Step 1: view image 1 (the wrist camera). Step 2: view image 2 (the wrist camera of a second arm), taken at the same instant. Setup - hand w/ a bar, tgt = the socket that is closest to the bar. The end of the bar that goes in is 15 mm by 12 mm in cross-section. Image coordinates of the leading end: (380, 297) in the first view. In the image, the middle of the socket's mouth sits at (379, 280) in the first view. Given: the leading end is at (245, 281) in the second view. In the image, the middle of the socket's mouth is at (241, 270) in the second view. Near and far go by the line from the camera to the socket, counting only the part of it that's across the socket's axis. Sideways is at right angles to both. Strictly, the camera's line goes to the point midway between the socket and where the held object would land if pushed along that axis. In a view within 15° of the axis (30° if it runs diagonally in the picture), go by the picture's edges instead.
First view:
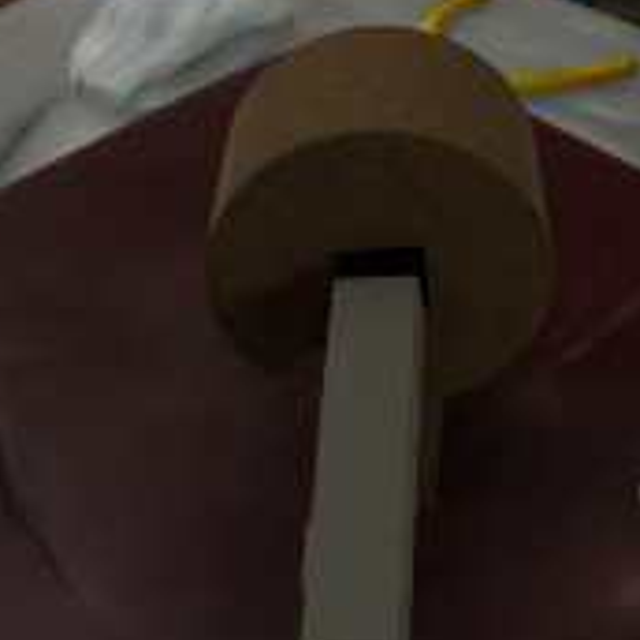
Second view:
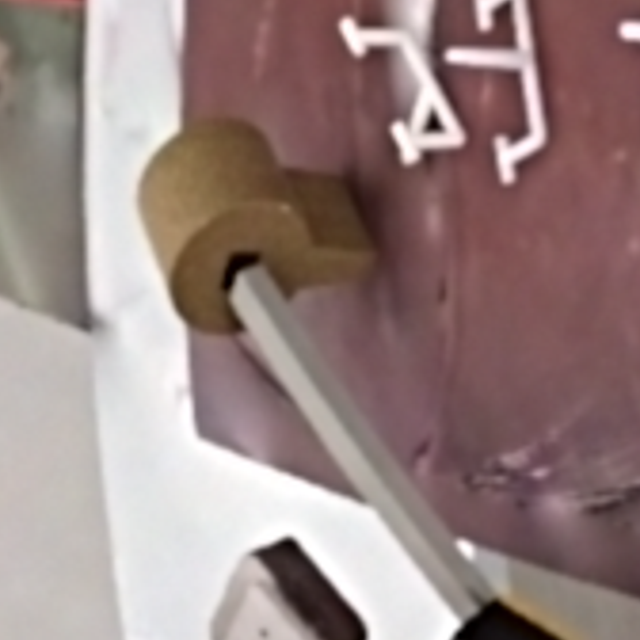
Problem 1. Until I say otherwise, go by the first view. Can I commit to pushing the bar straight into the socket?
No. Swing the bar's rear end 2.8° right and 14.5° toward the camera, pivoting on its leading end. Then slide it straight in.
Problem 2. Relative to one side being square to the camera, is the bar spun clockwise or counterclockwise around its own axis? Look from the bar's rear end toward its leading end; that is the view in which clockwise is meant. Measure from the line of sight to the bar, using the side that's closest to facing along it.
counterclockwise
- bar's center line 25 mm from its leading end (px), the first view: (371, 413)
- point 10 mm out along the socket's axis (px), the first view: (378, 314)
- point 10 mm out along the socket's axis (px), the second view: (250, 291)
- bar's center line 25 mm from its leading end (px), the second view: (280, 336)
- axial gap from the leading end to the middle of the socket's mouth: 5.3 mm
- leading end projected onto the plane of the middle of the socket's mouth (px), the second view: (240, 270)
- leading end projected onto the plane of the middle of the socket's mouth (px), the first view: (380, 279)
